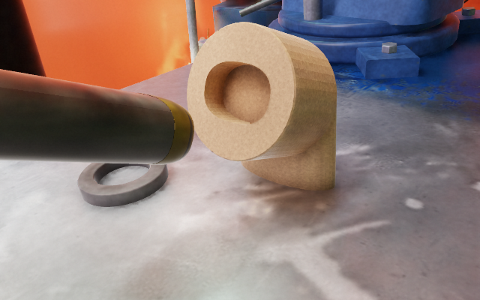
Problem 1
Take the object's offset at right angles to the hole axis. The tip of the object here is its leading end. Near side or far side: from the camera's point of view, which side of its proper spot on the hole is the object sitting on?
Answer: Far side
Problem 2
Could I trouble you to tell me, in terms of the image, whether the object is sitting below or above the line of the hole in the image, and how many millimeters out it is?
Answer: Below, 14.4 mm
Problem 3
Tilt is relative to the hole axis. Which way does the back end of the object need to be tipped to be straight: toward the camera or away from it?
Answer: The back end needs to be tipped away from the camera.
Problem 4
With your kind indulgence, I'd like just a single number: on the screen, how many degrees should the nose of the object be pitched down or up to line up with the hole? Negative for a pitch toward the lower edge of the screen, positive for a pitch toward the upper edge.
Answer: +5°
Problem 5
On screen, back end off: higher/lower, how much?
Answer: Higher, 5°
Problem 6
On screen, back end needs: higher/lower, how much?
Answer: Lower, 5°
